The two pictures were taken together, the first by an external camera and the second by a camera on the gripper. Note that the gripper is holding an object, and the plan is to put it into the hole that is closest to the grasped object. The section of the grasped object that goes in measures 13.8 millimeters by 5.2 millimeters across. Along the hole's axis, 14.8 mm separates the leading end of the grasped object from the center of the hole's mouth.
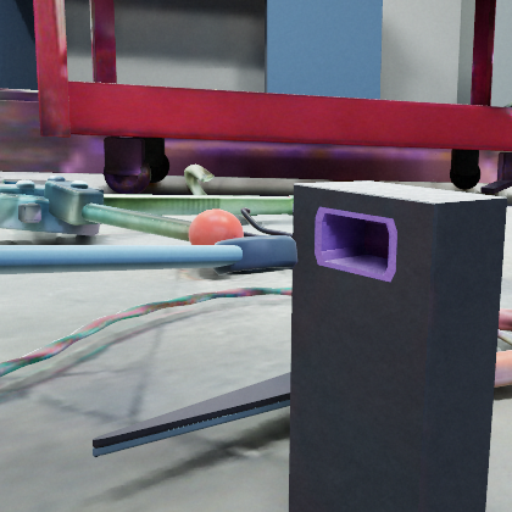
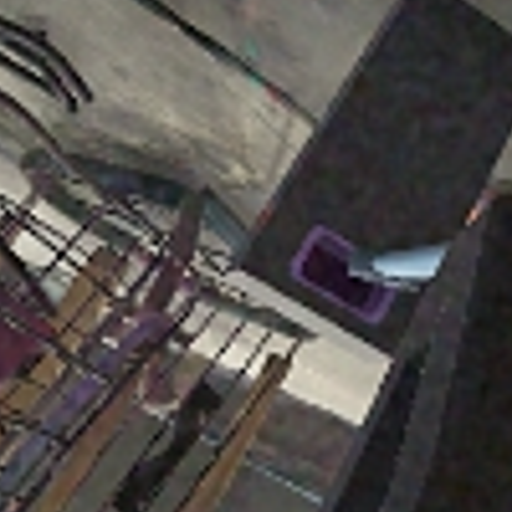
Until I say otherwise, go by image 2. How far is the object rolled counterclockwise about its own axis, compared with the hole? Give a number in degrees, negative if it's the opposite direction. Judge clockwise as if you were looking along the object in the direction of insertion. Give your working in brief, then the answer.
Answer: Across its leading end, its midline runs from (375, 281) to (381, 254)
Matched to the hole, that would run from (371, 280) to (385, 256)
So it's rolled about 16° counterclockwise
Answer: 16

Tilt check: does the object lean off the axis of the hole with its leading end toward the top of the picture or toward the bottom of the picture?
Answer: up

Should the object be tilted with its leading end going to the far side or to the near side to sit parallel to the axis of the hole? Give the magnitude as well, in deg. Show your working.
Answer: If it were straight, the object would be seen about 19° from end-on
It's seen about 12° from end-on
Its back end leans 19 - 12 = 7° to the near side, so its leading end points to the far side
Answer: 7 deg to the near side

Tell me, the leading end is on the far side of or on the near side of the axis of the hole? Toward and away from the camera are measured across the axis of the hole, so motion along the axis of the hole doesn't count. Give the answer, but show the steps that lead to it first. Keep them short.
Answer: Image 2: leading end at (378, 268), hole at (346, 275)
Image 1: leading end at (286, 255), hole at (353, 243)
Let g be the gap along the axis, d the offset away from image 2's camera, and s the offset downward in image 2
s ≈ 0.4 mm
In image 2 it looks 6.0 mm out along the axis: 0.28 g + 0.96 d = 6.0
In image 1 it looks 12.0 mm out along the axis: 0.72 g + 0.59 d + 0.36 s = 12.0
Solving: g = 14.9 mm, d = 1.9 mm
Answer: far side

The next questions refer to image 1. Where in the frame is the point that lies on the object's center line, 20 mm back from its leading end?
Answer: (186, 257)

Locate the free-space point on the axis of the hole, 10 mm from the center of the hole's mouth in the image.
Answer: (313, 248)

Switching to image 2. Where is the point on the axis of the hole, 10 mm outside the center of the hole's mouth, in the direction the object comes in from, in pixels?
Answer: (361, 270)

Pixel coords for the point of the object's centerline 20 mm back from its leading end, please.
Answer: (404, 265)

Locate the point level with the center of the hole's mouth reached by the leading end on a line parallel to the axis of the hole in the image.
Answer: (356, 274)

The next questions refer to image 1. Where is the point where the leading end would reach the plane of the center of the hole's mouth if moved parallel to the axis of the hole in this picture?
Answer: (347, 247)

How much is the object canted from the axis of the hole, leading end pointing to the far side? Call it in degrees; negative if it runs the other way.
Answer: 4

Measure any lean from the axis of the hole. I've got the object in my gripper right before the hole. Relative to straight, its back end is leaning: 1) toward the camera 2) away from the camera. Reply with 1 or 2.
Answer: 1
